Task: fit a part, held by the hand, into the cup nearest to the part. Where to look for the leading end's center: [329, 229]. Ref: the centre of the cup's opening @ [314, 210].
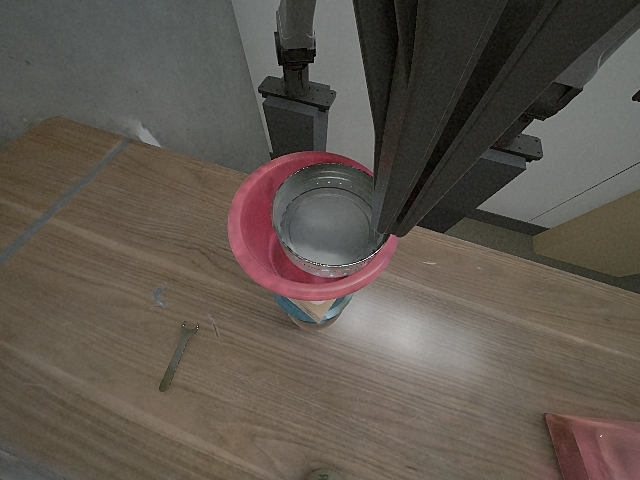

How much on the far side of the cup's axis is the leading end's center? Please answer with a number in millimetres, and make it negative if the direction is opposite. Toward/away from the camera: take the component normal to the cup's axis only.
-10.4
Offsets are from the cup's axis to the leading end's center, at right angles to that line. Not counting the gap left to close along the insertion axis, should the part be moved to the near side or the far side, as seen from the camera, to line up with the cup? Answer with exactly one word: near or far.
far
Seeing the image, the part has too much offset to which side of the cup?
The right
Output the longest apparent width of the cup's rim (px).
148 px
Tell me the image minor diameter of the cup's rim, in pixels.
126 px
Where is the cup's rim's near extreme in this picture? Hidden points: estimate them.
[308, 283]
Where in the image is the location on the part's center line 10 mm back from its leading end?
[331, 215]
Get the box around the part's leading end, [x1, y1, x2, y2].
[279, 189, 378, 278]
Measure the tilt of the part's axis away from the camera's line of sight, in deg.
28°
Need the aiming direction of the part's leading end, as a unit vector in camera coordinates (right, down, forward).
[-0.02, 0.42, 0.91]
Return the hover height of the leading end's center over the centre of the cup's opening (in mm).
4.0 mm
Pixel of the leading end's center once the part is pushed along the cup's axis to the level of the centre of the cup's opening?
[328, 234]
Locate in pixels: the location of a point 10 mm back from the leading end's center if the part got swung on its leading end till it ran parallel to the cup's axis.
[331, 215]
